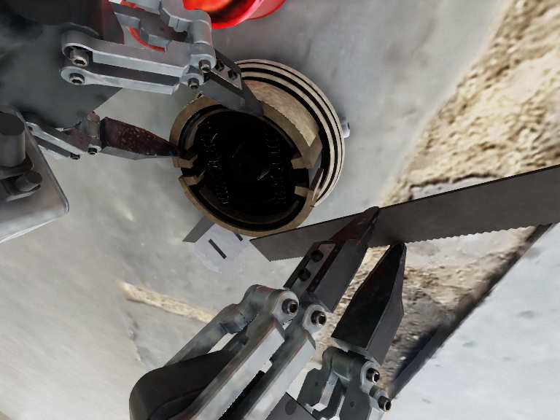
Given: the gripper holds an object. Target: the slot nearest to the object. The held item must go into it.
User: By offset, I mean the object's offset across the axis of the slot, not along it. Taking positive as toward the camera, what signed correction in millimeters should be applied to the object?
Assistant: -8.2 mm

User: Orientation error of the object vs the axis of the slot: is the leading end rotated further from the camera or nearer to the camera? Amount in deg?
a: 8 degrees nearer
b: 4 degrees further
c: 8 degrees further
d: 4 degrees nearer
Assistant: d

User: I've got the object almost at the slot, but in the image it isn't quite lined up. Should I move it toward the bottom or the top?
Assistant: bottom

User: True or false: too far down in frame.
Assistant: False

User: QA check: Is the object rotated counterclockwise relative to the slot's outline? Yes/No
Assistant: Yes

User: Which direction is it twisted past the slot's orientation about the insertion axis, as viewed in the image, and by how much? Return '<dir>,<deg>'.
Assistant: counterclockwise,4

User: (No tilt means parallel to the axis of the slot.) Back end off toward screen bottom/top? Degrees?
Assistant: Toward screen top, 10°
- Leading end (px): (259, 250)
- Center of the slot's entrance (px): (217, 249)
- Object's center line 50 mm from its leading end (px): (303, 242)
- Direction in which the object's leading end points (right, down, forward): [-0.63, 0.21, 0.75]

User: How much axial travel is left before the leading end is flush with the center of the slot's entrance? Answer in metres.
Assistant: Hard to tell at this size: about 0.0840 to 0.1180 m. A closer look would help.
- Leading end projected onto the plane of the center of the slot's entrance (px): (211, 244)
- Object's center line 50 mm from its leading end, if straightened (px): (299, 255)
